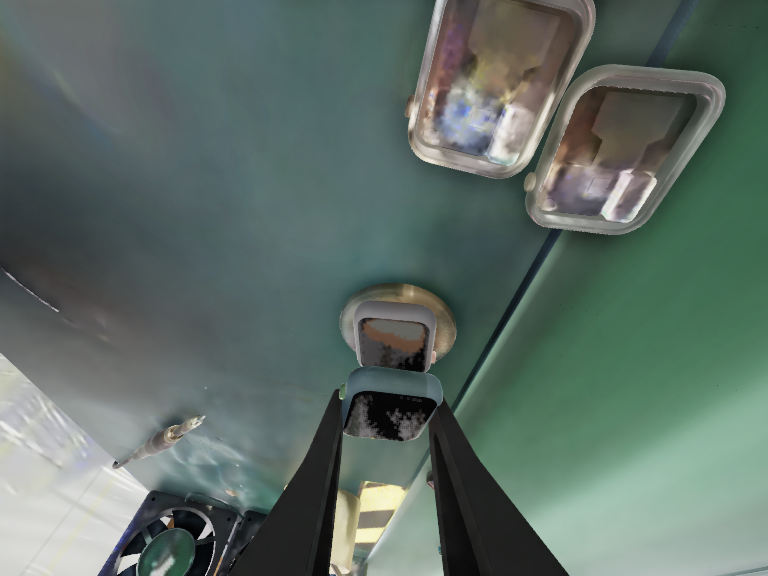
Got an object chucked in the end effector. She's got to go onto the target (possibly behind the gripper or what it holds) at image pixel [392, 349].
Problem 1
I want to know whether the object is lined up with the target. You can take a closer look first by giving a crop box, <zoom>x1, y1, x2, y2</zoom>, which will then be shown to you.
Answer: <zoom>260, 240, 470, 450</zoom>
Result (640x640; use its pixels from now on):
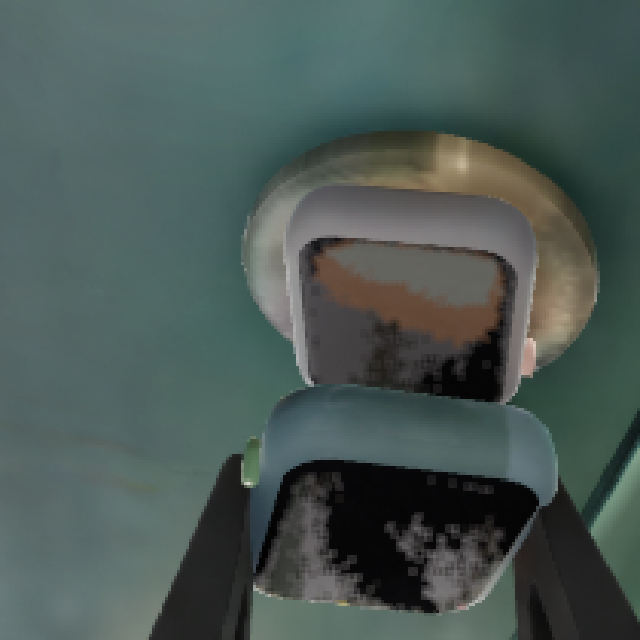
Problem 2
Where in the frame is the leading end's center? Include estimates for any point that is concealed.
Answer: x=387, y=480
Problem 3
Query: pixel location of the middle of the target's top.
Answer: x=405, y=333
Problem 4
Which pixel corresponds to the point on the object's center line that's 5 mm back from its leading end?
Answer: x=387, y=515
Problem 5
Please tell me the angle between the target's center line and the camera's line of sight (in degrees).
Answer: 51.6°
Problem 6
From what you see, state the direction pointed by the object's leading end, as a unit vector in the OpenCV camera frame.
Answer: [0.00, -0.66, 0.75]
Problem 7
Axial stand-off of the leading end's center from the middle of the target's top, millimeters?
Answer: 22 mm
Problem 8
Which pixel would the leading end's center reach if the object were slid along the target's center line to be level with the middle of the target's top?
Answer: x=405, y=350
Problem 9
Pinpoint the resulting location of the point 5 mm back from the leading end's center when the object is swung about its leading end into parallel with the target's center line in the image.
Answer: x=382, y=515
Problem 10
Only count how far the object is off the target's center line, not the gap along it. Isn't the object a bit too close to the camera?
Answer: No
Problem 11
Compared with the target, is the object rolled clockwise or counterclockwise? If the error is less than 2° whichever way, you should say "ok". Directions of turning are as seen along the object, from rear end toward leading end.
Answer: Clockwise
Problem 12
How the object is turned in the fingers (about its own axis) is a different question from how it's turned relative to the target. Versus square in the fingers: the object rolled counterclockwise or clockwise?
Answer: Clockwise
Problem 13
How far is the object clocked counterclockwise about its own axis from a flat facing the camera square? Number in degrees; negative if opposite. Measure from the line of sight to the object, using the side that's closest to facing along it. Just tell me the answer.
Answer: -12.8
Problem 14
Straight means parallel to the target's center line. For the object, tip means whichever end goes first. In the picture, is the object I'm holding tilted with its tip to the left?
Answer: Yes
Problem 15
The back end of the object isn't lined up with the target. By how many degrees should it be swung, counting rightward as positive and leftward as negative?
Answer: -7.6°
